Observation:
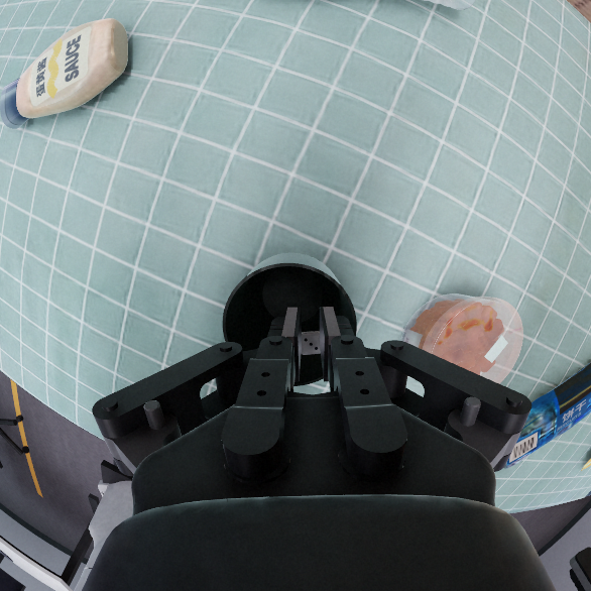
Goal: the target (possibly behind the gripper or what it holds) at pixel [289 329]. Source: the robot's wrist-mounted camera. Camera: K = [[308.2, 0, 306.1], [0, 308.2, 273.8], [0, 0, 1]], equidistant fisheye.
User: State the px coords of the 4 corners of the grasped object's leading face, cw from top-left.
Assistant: (299, 331), (320, 330), (321, 350), (301, 351)
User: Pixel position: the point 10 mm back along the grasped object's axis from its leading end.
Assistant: (310, 343)
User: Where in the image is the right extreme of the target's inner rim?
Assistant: (353, 330)
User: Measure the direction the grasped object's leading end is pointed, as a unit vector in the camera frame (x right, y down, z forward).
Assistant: [0.00, 0.08, 1.00]
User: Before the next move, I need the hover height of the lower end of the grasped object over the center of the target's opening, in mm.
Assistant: 5
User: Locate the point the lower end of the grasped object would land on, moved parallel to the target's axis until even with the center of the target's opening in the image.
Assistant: (310, 337)
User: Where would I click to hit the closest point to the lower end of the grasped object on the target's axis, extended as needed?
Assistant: (288, 333)
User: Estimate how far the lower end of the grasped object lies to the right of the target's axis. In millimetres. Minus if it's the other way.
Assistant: +12
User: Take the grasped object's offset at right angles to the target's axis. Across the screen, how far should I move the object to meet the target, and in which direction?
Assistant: 12 mm to the left
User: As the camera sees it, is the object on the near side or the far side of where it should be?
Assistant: the far side
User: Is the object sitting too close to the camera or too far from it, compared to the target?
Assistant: Too far
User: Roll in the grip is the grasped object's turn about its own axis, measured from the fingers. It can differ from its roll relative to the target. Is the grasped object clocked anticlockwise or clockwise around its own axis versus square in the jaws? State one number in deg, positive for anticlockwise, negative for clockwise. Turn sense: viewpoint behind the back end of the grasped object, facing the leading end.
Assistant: +4.3
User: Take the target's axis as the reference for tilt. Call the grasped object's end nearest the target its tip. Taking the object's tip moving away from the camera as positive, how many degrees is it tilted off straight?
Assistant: 17.8°
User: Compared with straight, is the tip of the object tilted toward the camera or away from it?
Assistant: The tip is tilted 17.8° away from the camera.
